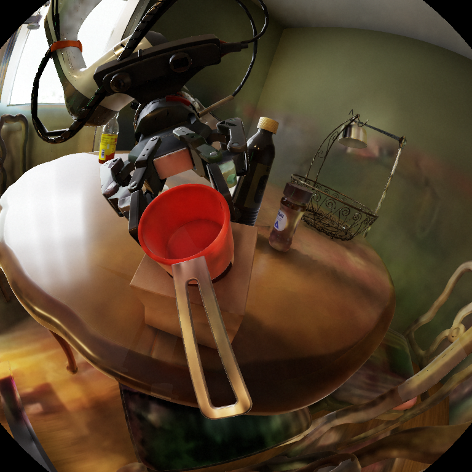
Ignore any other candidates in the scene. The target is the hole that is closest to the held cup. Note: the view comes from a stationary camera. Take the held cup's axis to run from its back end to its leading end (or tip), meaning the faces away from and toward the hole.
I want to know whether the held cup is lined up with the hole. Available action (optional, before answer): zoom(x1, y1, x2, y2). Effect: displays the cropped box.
zoom(130, 170, 290, 330)
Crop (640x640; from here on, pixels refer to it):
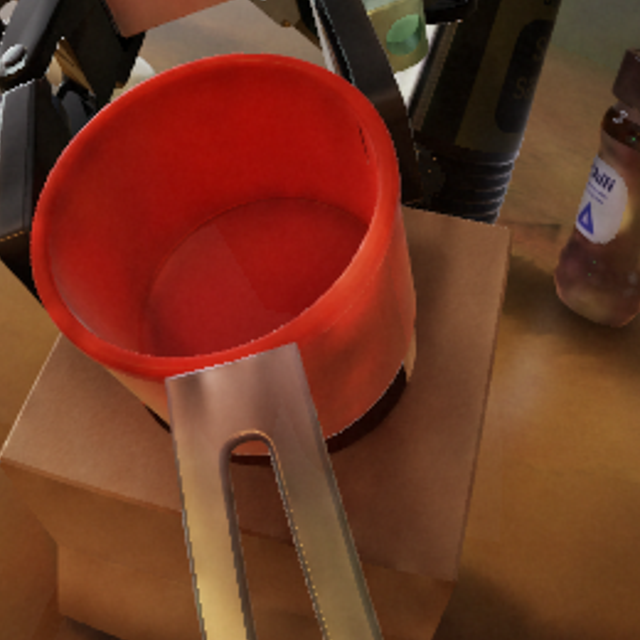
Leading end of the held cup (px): [269, 315]
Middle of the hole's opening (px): [270, 335]
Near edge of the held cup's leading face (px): [286, 454]
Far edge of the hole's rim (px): [262, 228]
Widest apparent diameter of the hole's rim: 288 px
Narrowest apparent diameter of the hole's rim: 237 px
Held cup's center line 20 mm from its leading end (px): [235, 253]
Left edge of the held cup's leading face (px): [132, 340]
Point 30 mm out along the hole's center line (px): [262, 216]
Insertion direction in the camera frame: [-0.10, 0.65, 0.76]
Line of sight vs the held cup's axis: 31°
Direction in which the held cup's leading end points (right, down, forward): [0.09, 0.50, 0.86]
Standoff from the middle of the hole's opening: 7.8 mm
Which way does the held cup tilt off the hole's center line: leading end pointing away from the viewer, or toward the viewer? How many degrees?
Away, 8°
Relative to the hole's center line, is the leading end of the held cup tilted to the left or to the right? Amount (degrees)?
Right, 12°
